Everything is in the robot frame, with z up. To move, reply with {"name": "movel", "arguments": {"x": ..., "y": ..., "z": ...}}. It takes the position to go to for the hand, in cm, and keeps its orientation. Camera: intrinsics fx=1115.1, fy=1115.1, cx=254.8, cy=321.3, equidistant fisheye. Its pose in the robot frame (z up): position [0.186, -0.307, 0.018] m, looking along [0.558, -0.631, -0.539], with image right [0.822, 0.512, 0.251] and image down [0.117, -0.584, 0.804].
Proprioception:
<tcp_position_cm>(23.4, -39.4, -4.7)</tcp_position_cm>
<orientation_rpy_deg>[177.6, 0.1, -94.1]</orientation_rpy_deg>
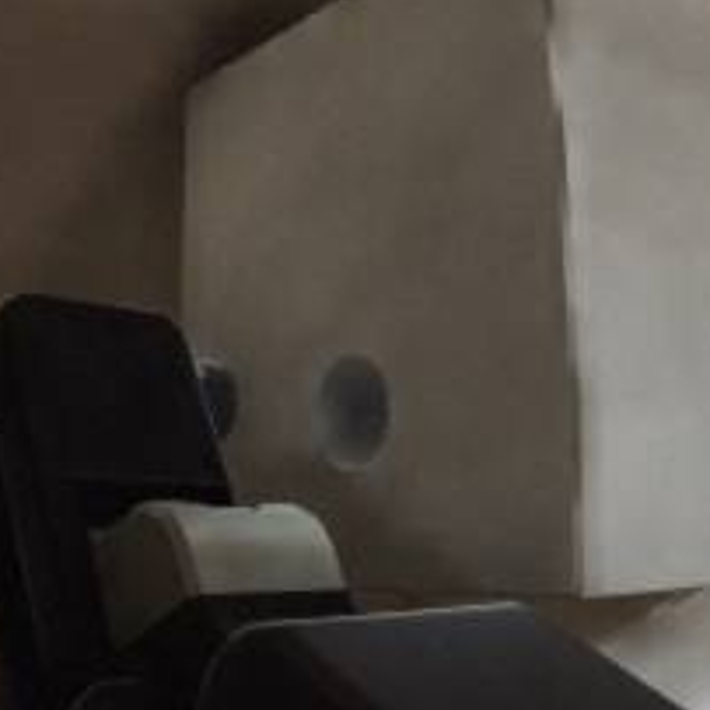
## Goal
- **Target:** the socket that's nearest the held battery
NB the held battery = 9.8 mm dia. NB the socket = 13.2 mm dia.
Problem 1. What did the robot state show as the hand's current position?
(23.4, -39.4, -4.7)
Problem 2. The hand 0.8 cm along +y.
{"name": "movel", "arguments": {"x": 23.4, "y": -38.6, "z": -4.7}}
